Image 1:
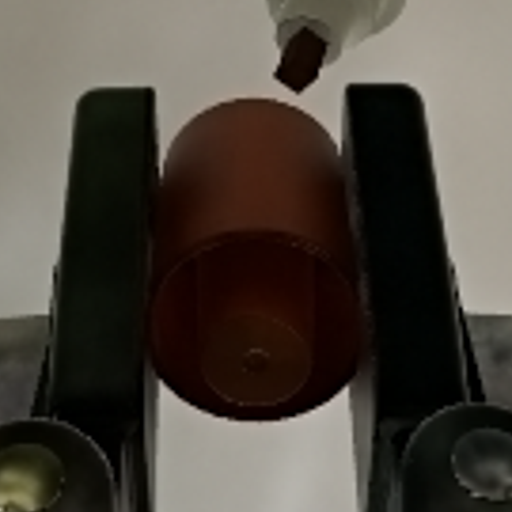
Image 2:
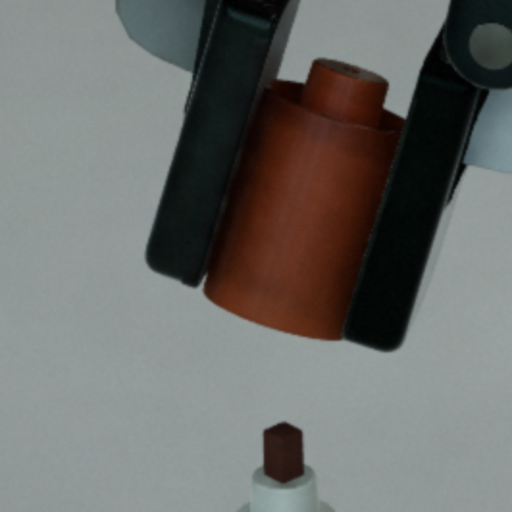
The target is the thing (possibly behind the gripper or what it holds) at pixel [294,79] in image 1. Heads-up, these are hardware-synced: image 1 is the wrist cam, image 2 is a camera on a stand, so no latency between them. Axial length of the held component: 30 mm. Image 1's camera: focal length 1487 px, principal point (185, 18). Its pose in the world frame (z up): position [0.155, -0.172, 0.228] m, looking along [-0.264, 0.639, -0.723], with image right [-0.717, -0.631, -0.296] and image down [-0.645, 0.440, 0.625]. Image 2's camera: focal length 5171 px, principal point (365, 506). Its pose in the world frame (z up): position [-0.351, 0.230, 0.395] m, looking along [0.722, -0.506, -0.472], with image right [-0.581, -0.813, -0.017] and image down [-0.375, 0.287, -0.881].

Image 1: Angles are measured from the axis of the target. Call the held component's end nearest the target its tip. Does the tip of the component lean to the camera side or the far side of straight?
It leans to the far side, by 20.6°.
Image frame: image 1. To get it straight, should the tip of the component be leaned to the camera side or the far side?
Lean it 20.6° to the camera side.
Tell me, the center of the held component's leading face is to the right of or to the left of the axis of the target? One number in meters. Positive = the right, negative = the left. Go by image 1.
-0.0004
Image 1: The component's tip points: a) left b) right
a
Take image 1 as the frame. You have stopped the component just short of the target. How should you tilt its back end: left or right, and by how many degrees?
Left, 10.4°
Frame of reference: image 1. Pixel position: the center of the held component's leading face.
(253, 177)
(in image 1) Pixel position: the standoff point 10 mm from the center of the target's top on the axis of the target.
(270, 143)
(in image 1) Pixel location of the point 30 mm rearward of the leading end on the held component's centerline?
(255, 360)
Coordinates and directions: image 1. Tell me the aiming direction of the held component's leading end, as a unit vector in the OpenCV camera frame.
[0.03, -0.40, 0.92]
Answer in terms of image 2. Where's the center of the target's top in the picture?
(282, 429)
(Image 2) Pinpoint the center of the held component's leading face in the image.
(275, 314)
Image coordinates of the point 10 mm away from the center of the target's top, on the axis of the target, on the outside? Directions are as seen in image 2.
(280, 354)
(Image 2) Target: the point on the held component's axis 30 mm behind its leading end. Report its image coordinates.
(351, 72)
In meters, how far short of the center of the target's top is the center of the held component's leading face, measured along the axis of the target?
0.0151 m
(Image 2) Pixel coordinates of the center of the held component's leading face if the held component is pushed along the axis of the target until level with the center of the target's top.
(279, 429)
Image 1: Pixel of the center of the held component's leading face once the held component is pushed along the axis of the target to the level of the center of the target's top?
(290, 78)
